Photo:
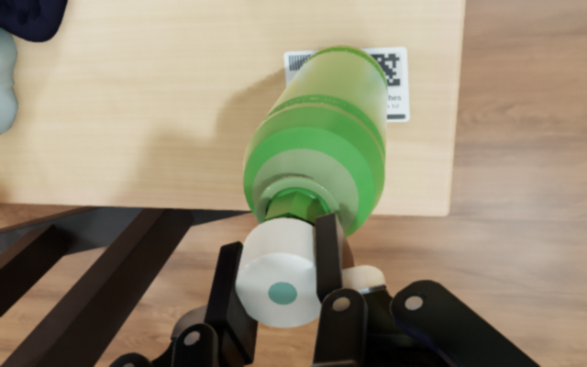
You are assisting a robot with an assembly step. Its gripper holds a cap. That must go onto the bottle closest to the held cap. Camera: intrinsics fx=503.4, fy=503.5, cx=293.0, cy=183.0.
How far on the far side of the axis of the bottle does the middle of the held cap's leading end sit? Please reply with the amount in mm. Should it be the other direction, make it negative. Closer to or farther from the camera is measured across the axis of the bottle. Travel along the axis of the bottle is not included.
0
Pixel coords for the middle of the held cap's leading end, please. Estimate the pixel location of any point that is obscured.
(286, 253)
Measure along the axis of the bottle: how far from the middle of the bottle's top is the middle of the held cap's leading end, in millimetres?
6 mm
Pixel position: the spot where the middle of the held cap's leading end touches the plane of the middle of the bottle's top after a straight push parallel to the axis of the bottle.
(289, 243)
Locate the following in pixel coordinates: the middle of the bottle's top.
(289, 242)
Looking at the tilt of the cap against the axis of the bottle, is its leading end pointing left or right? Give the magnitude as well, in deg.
left, 8 degrees
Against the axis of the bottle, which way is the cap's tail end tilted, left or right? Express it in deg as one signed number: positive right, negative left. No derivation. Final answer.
8
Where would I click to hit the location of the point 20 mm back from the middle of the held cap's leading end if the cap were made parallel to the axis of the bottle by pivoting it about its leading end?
(274, 289)
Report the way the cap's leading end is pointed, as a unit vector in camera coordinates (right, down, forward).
[0.05, -0.48, 0.87]
